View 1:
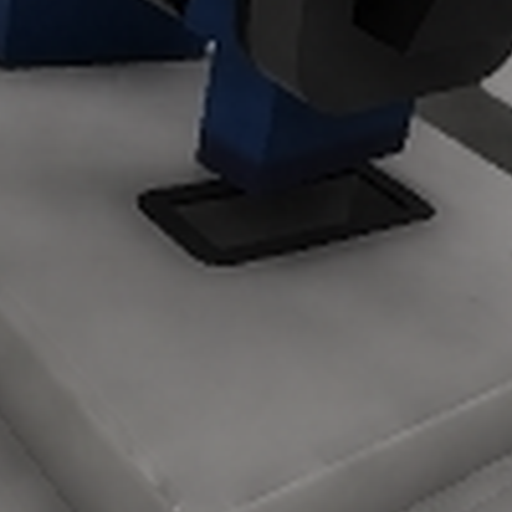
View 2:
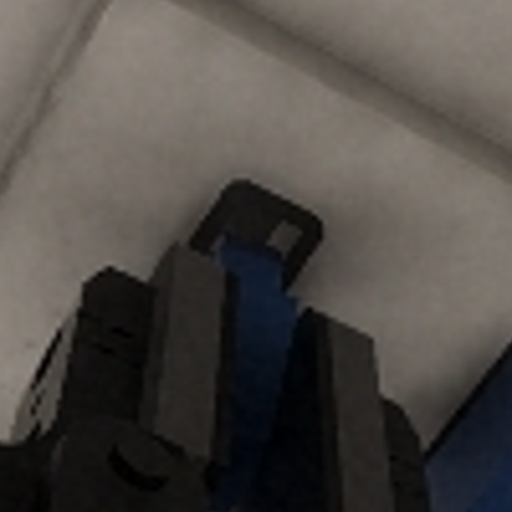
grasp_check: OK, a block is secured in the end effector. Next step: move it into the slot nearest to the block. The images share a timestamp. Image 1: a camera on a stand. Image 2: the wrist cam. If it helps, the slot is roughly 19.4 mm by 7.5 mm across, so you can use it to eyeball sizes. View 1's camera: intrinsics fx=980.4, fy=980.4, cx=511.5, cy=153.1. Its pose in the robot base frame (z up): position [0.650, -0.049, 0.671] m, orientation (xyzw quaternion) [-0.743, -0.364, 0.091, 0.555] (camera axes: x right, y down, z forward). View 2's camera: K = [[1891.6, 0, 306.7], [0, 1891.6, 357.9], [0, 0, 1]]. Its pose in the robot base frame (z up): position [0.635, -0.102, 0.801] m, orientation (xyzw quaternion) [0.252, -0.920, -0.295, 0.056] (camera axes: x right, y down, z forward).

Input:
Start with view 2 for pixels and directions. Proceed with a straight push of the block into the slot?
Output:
Not yet. Roll the block 10° clockwise, as seen from its rear end. Then guide it straight in.
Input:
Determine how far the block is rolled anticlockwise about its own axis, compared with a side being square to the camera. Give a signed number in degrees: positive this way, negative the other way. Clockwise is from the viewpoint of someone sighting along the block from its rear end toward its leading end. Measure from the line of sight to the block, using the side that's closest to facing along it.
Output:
-13
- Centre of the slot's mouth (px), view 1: (296, 205)
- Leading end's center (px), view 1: (307, 156)
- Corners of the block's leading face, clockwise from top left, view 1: (193, 161), (348, 123), (404, 151), (255, 197)
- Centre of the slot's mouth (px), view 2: (228, 282)
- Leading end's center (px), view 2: (226, 308)
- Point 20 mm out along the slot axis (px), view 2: (212, 393)
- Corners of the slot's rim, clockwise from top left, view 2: (241, 198), (304, 230), (216, 361), (155, 331)
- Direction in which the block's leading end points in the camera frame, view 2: [0.03, -0.58, 0.81]
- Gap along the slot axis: 0.4 cm
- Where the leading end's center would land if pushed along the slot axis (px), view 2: (230, 285)
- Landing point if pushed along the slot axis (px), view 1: (297, 202)
